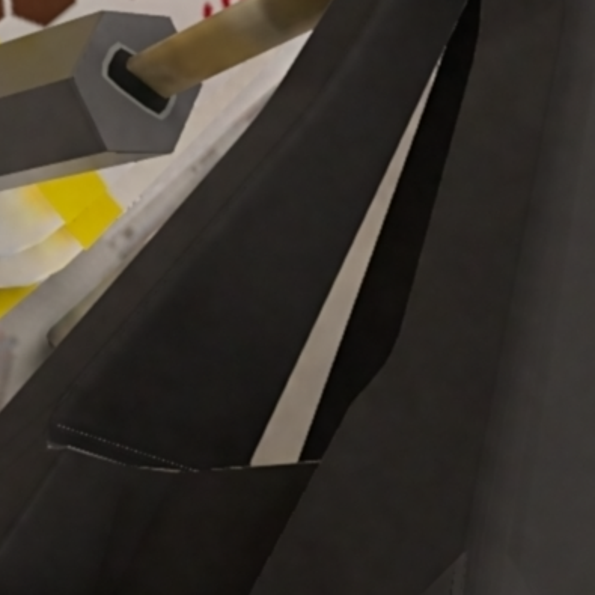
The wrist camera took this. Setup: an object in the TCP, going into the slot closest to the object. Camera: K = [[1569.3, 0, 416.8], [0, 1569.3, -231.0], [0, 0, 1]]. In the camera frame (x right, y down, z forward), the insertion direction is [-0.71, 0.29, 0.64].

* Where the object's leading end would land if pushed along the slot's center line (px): (143, 79)
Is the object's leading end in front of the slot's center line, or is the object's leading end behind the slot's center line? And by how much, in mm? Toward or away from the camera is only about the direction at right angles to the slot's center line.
0.6 mm behind
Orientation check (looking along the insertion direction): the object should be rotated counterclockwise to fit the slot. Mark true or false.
True
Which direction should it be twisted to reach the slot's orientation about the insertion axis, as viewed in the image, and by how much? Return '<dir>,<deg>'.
counterclockwise,5
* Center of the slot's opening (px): (140, 81)
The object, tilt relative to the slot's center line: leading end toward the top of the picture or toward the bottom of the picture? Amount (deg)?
6 degrees down
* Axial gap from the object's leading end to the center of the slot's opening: 1.1 mm
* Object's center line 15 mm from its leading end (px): (224, 40)
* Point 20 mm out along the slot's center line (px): (257, 49)
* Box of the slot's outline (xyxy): [107, 47, 171, 114]
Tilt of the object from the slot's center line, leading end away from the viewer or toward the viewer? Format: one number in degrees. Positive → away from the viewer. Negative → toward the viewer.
4
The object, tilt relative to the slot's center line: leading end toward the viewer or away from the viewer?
Away
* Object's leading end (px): (149, 77)
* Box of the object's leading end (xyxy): [124, 54, 174, 101]
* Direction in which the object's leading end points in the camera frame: [-0.63, 0.39, 0.67]
